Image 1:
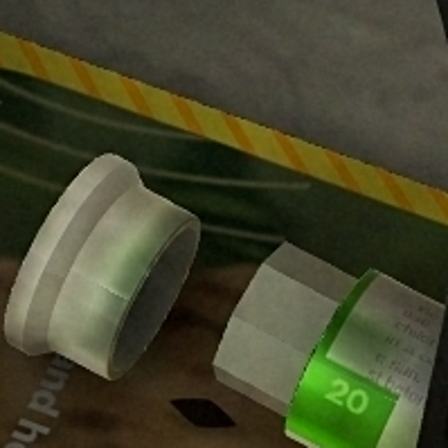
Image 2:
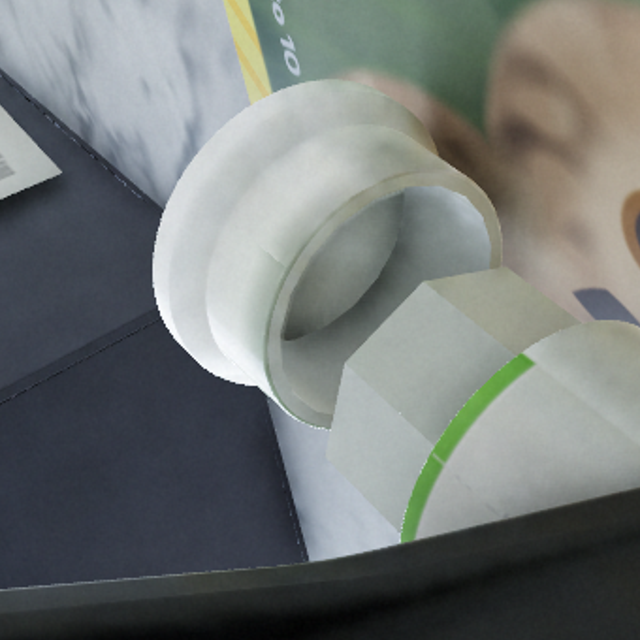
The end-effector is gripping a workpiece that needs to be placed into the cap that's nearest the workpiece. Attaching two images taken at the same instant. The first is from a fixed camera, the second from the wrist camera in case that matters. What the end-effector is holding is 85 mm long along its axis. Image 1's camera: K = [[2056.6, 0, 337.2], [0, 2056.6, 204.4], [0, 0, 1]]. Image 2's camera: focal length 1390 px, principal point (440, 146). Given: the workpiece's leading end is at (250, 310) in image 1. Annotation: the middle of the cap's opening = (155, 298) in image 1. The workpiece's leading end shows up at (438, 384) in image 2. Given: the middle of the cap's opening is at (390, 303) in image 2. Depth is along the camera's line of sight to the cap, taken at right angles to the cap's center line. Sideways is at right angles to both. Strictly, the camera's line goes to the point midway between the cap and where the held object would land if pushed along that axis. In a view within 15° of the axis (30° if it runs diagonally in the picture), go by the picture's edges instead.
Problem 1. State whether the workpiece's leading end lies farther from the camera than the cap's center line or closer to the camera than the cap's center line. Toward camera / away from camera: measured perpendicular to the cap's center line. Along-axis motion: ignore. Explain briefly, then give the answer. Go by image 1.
Image 1: leading end at (250, 310), cap at (155, 298)
Image 2: leading end at (438, 384), cap at (390, 303)
Let g be the gap along the axis, d the offset away from image 1's camera, and s the offset downward in image 1
s ≈ -5.4 mm
In image 1 it looks 13.7 mm out along the axis: 0.98 g + 0.22 d = 13.7
In image 2 it looks 2.9 mm across the axis (down is positive): -1.0 d - 0.1 s = 2.9
Solving: g = 14.5 mm, d = -2.4 mm
So: closer
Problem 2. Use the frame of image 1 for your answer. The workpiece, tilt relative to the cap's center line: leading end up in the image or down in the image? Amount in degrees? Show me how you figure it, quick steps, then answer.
Leading end at (250, 310)
20 mm back along its center line: (364, 370)
If it were straight, that would be at (364, 371)
The difference has a component of 0.7 px up in the image
At about 6.58 px/mm, that's 0.7 / 6.58 = 0.1 mm
Its tail end leans asin(0.1 / 20) = 0° that way
So: 0°
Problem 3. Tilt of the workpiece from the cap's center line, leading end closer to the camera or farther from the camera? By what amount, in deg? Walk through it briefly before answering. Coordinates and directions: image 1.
If it were straight, the workpiece would be seen about 80° from end-on
It's seen about 79° from end-on
Its tail end leans 80 - 79 = 1° closer to the camera, so its leading end points farther from the camera
So: 1° farther
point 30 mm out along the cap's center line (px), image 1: (323, 389)
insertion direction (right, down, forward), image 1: [-0.88, -0.46, 0.16]
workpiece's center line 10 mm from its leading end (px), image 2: (511, 448)
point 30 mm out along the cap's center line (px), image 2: (604, 474)
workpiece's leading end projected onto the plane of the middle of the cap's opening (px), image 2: (343, 305)
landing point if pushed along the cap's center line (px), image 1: (168, 266)
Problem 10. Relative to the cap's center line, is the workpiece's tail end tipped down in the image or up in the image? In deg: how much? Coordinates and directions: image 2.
1° down
